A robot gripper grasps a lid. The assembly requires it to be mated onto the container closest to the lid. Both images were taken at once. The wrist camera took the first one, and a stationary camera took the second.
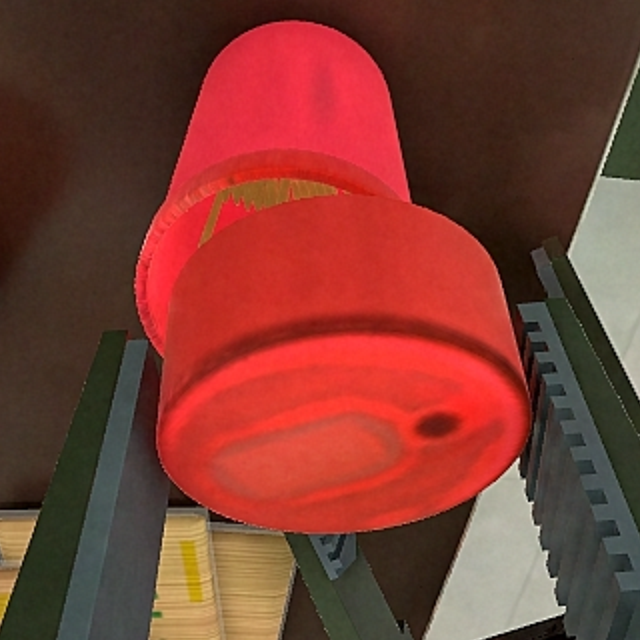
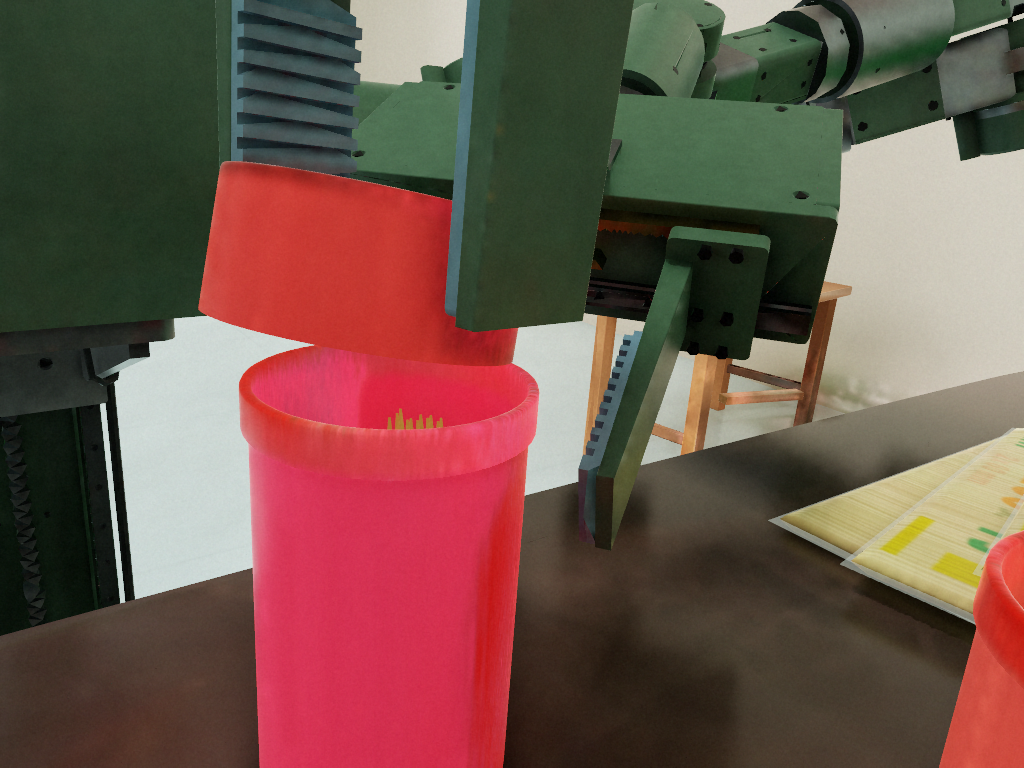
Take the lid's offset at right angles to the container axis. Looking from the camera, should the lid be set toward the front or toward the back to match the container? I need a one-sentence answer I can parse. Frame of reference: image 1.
It should be set toward the back.

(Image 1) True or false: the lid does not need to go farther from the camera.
False

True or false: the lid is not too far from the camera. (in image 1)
True

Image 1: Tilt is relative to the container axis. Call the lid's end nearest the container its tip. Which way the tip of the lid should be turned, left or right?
It should be turned to the right.

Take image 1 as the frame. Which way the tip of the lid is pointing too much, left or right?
It points too much to the left.

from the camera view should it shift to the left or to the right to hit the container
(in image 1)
to the left

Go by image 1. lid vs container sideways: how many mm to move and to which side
8.1 mm, left

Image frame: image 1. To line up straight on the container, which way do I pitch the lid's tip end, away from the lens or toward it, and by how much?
Away from the lens, 12°
